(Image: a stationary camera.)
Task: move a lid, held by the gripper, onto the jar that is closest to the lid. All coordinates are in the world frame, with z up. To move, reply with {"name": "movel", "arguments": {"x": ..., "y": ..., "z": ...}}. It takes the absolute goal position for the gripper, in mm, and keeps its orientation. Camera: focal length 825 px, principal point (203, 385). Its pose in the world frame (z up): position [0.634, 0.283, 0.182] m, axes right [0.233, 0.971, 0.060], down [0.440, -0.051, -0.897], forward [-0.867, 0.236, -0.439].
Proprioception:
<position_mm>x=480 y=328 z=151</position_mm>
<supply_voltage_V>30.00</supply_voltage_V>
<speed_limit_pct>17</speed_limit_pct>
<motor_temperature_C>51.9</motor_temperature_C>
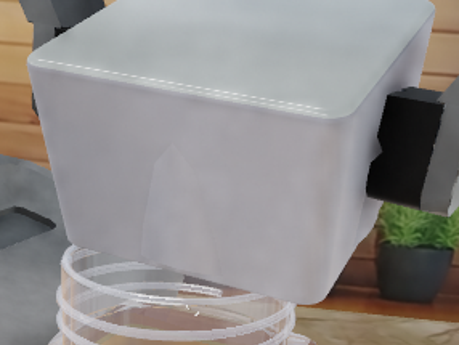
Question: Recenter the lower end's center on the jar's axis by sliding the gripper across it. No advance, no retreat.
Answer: {"name": "movel", "arguments": {"x": 475, "y": 317, "z": 151}}
